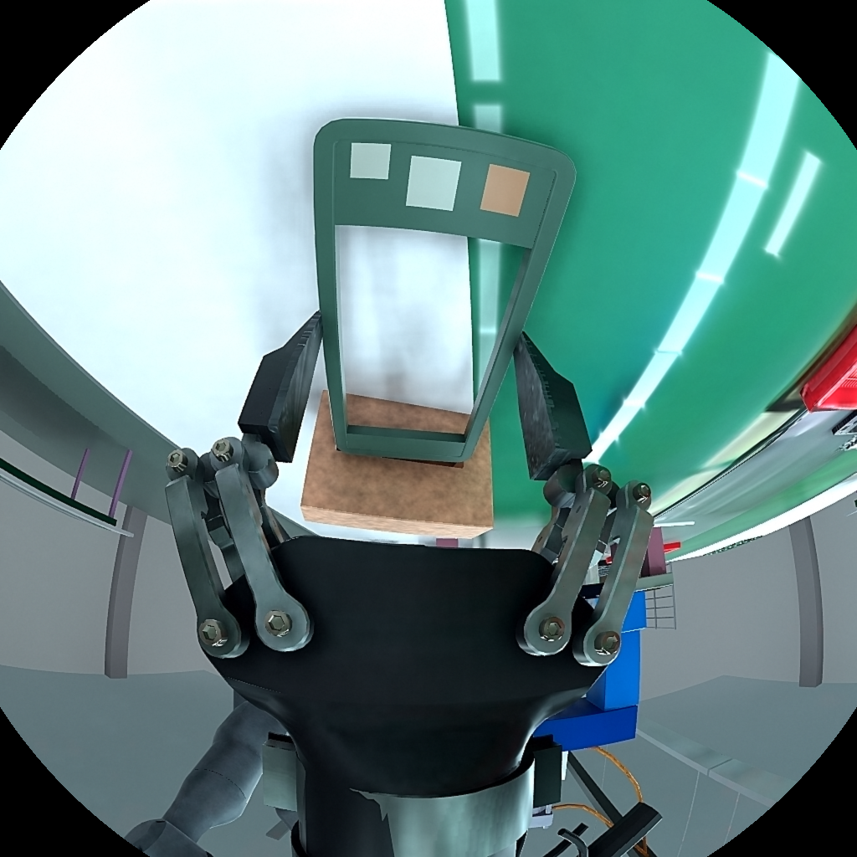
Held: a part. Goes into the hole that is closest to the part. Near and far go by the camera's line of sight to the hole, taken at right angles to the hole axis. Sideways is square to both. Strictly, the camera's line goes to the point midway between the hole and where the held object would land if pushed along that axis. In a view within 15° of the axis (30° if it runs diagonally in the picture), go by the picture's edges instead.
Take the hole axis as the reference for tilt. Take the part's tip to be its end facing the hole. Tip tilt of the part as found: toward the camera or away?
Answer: As found, the tip is tilted 5° toward the camera.

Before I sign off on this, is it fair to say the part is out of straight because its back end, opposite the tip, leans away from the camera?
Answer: Yes

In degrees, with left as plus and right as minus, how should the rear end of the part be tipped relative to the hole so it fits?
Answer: -11°

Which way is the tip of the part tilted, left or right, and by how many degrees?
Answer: Right, 11 degrees

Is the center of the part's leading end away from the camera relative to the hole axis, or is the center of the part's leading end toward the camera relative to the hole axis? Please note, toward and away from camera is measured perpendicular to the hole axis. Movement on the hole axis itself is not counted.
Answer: Toward

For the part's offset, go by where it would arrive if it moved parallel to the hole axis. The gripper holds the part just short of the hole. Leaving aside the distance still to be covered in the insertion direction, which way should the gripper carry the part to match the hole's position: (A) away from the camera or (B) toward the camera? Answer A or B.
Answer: A

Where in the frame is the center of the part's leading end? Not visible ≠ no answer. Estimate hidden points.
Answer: (403, 454)

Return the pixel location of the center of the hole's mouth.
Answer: (401, 452)

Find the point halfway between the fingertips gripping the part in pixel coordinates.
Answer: (421, 315)

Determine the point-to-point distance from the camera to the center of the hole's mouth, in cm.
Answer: 21.1 cm

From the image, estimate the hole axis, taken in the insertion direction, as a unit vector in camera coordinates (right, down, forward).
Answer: [-0.26, 0.45, 0.85]

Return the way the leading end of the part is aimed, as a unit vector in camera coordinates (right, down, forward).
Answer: [-0.13, 0.60, 0.79]

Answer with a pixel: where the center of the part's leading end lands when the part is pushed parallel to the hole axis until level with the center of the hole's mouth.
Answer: (401, 458)

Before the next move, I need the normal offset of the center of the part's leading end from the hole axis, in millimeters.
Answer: 4 mm
